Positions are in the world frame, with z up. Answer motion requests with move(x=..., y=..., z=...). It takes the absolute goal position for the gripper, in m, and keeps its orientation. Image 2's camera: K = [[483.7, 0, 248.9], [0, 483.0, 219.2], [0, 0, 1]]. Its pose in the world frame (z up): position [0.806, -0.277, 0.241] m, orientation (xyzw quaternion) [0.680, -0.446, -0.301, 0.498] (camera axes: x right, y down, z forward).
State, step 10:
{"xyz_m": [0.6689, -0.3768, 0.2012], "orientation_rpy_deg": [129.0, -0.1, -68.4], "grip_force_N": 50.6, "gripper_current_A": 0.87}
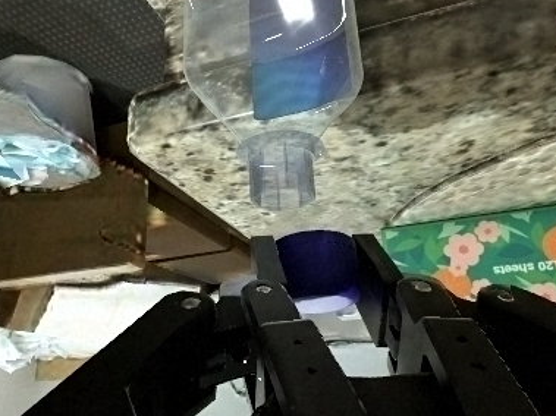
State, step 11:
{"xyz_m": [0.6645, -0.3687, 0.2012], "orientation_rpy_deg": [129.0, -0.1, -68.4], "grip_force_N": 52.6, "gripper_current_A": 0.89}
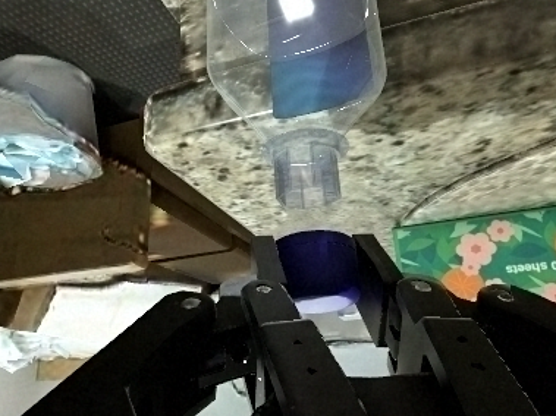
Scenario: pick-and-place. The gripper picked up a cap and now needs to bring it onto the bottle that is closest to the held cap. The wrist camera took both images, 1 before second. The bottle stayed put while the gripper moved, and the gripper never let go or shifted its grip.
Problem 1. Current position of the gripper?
[0.6645, -0.3687, 0.2012]
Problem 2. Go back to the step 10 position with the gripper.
move(x=0.6689, y=-0.3768, z=0.2012)
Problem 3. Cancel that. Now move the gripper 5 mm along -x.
move(x=0.6595, y=-0.3687, z=0.2012)
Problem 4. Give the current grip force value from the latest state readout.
52.6 N
